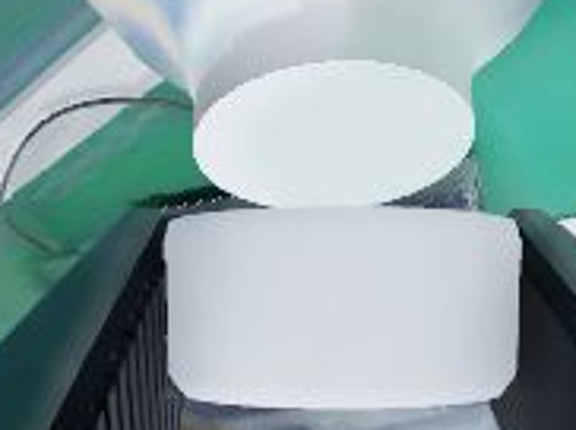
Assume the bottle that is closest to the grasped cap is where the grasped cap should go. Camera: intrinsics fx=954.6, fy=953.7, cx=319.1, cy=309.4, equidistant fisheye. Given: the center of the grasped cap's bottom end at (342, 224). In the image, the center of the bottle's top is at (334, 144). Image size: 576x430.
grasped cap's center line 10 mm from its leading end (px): (342, 323)
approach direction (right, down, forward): [-0.07, -0.93, 0.37]
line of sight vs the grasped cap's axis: 85°
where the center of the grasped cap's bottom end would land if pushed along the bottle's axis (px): (335, 143)
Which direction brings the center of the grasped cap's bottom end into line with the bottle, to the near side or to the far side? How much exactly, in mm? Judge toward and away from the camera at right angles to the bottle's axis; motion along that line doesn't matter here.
far side, 0.2 mm
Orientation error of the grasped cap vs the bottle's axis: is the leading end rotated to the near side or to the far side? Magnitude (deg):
near side, 22°
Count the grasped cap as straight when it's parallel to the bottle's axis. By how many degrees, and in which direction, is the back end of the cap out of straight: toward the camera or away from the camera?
22°, away from the camera
